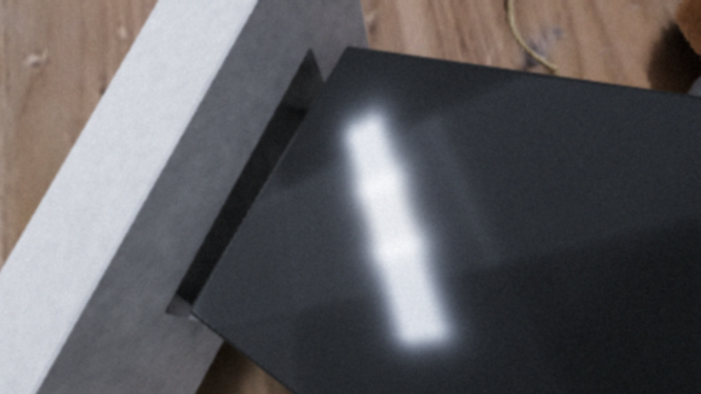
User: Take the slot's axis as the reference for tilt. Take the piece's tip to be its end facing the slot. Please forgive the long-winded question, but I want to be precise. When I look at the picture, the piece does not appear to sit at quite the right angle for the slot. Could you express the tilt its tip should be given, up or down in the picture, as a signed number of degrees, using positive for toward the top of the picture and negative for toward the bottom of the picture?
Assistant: -6°
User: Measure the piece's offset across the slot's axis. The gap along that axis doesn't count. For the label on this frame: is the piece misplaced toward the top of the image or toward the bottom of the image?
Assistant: Top
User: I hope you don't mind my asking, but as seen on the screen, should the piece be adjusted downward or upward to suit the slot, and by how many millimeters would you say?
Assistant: Downward, 2.3 mm
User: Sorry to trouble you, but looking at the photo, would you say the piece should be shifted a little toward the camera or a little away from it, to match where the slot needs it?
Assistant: away
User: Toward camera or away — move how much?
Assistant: 1.4 mm away from the camera.
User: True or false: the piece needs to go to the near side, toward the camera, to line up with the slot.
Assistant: False
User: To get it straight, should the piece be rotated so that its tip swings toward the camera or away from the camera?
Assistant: Away from the camera
